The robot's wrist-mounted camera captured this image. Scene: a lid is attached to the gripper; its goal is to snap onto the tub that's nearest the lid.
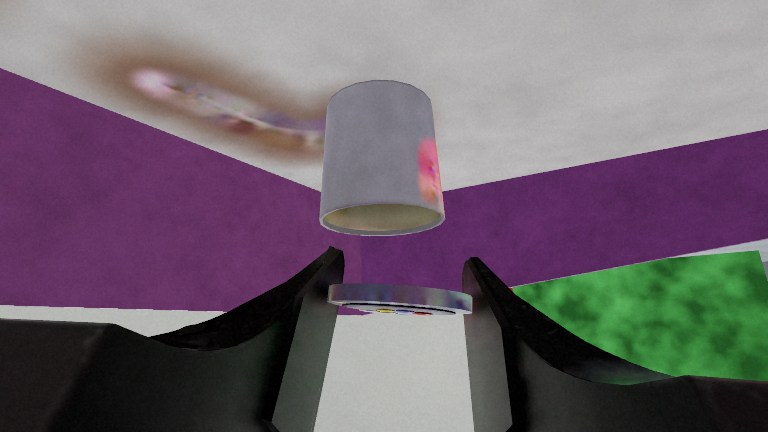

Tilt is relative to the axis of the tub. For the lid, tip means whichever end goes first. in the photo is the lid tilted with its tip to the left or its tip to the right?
right

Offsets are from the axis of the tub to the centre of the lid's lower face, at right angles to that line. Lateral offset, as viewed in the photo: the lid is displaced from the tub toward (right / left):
Right

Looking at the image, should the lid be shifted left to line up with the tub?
Yes
